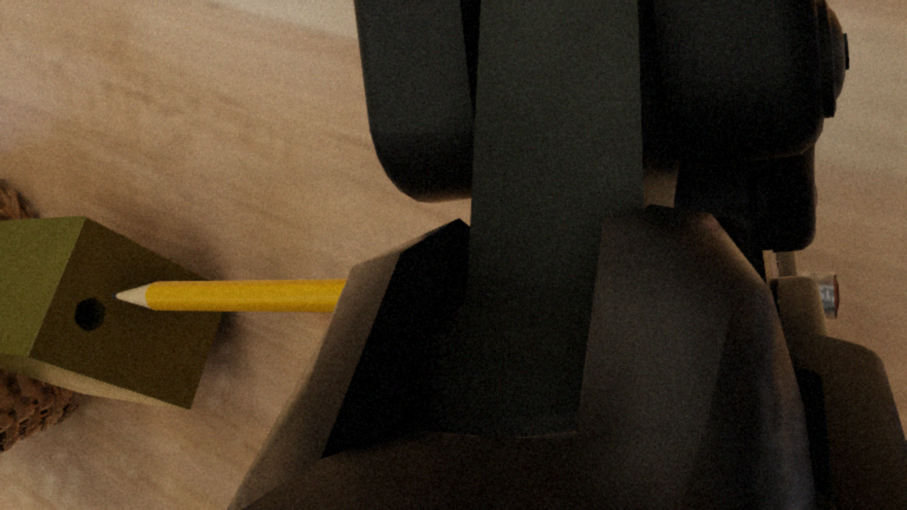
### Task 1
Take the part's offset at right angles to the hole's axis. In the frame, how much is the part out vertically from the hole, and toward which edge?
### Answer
5 mm, toward the top edge
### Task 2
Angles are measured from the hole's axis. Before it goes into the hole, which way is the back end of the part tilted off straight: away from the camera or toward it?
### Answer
The back end is tilted 3° away from the camera.
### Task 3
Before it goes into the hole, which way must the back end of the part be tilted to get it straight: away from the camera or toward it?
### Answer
The back end must be tilted 3° toward the camera.
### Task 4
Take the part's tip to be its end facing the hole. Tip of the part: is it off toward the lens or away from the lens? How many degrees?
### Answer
Toward the lens, 3°
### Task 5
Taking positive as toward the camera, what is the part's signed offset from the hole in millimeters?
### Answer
-2 mm
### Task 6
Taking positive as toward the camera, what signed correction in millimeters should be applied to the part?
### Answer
+2 mm
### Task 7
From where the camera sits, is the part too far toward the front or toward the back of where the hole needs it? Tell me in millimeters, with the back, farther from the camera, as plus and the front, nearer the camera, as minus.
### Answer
+2 mm
